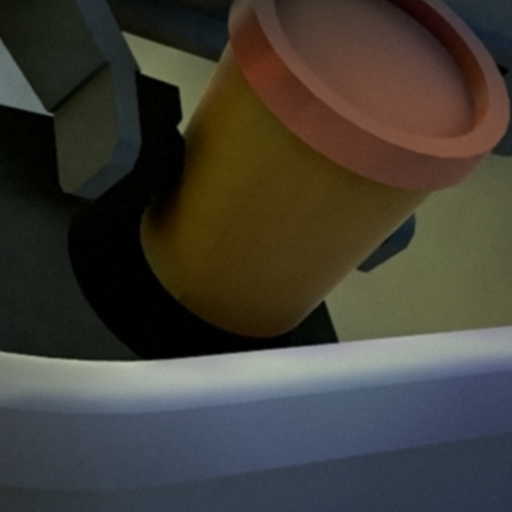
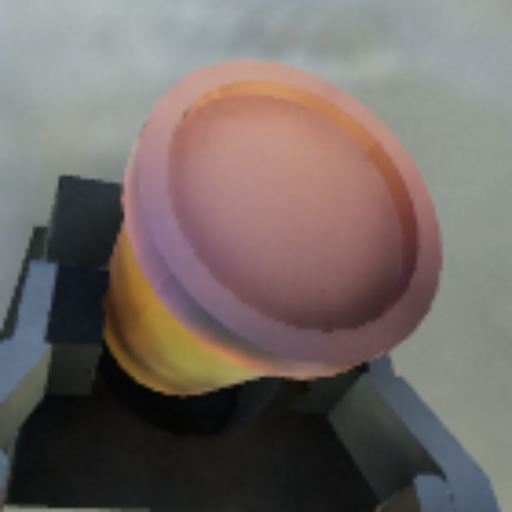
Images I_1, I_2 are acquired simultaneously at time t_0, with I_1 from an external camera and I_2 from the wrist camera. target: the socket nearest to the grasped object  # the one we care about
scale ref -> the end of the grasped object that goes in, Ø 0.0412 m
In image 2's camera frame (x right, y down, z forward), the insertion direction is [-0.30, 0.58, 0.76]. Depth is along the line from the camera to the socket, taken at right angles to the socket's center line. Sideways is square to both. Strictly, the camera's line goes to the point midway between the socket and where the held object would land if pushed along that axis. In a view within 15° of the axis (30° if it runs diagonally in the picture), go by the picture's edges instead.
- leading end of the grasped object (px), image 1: [226, 261]
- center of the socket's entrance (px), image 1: [182, 282]
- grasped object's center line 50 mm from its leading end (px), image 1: [369, 67]
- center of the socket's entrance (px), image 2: [192, 321]
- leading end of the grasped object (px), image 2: [178, 309]
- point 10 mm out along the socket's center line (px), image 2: [205, 305]
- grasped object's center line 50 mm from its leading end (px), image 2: [284, 202]
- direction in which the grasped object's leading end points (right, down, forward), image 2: [-0.35, 0.55, 0.76]
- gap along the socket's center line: 7 mm
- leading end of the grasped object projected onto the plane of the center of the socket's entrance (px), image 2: [170, 320]
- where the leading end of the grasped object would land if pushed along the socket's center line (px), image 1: [205, 285]
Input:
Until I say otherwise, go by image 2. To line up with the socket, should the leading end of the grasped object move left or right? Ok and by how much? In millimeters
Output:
right, 5 mm
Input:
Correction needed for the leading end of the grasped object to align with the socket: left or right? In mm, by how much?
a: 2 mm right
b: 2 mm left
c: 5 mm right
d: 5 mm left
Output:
c
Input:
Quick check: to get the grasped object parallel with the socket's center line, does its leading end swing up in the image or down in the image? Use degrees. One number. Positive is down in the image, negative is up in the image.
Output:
1
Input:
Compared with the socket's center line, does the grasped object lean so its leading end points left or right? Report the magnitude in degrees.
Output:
left, 3 degrees
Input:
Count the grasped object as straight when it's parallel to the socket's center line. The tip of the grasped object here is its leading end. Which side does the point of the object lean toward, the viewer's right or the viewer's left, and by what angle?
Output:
The viewer's left, 3°
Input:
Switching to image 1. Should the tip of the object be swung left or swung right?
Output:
It should be swung left.
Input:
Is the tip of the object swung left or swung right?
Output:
It's swung right.
